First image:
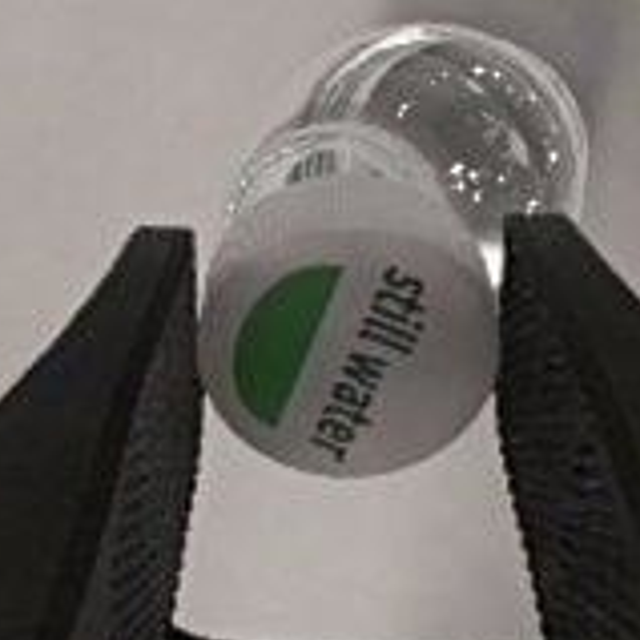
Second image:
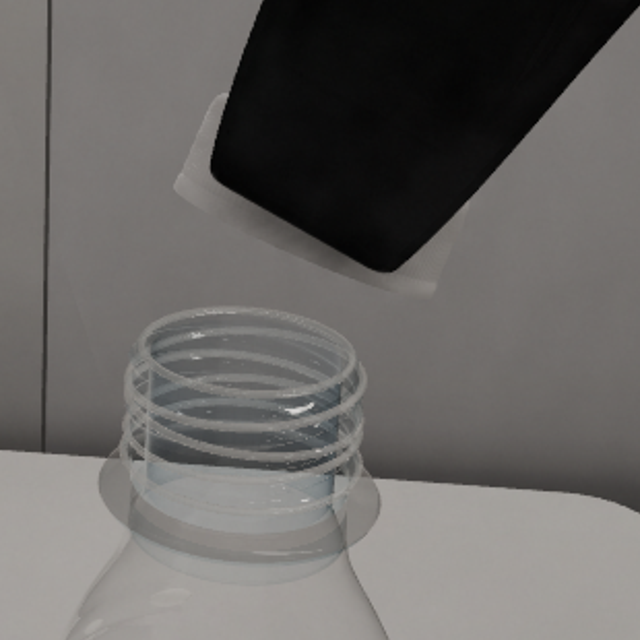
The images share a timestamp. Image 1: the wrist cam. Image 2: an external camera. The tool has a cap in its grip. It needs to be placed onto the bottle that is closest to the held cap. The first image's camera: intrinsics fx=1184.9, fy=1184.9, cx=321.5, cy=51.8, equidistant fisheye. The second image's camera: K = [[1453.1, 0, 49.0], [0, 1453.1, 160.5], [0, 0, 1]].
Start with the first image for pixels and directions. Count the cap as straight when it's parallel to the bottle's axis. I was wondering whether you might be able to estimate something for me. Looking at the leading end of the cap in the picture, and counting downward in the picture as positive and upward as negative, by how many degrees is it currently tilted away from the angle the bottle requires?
-19.4°
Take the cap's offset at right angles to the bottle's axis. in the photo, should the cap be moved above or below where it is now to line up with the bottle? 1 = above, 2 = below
1
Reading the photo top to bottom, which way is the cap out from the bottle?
Toward the bottom
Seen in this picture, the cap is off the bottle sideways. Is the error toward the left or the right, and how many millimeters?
Toward the right, 6 mm
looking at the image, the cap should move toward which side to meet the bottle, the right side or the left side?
the left side
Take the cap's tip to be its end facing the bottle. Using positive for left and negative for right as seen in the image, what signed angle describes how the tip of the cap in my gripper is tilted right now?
11.5°
